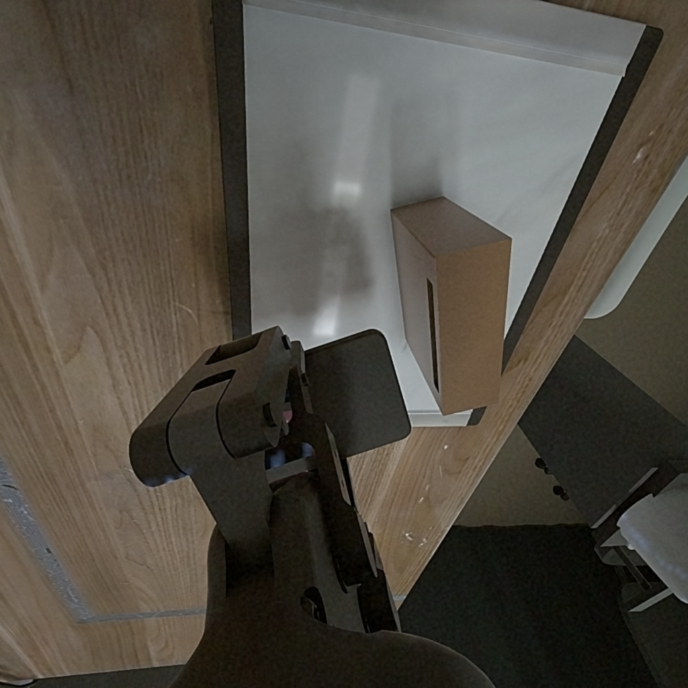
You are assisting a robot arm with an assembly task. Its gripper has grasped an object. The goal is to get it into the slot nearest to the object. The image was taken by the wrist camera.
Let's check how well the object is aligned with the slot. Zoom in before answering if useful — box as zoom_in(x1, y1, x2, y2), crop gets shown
zoom_in(250, 230, 560, 540)
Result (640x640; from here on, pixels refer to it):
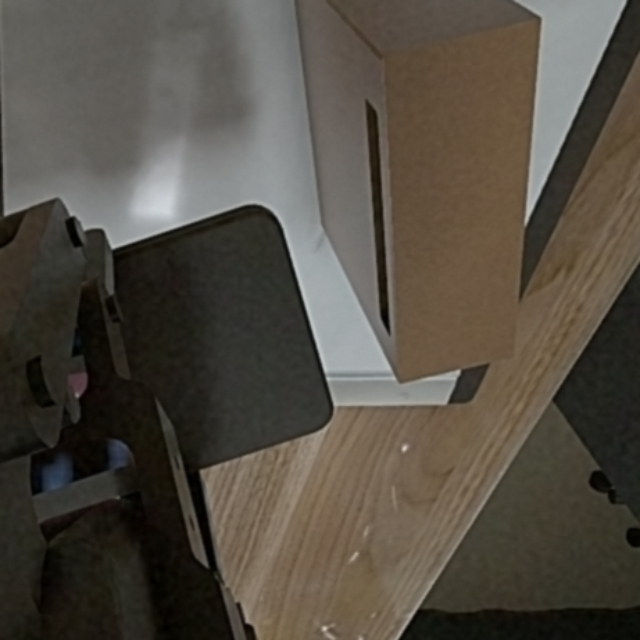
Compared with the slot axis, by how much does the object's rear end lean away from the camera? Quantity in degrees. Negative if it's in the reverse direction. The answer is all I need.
0.8
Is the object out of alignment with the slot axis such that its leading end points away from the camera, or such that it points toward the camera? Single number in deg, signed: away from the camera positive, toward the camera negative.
-0.8
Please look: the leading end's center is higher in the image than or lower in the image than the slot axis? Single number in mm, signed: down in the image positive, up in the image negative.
16.7
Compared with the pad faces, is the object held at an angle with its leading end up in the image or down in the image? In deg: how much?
0.3° up
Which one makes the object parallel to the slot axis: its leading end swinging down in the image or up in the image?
Down
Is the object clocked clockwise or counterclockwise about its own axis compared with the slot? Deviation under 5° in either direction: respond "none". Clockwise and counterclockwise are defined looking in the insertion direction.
Counterclockwise
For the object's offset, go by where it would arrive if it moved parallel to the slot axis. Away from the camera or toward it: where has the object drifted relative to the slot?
Away from it
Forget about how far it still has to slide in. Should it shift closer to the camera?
Yes
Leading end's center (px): (307, 316)
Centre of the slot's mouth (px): (379, 228)
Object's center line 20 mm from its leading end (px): (231, 342)
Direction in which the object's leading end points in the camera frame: [0.95, -0.32, -0.02]
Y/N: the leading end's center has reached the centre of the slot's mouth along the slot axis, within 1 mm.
No
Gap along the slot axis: 21.5 mm
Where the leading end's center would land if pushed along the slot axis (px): (392, 296)
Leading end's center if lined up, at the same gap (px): (293, 249)
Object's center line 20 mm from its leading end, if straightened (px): (228, 335)
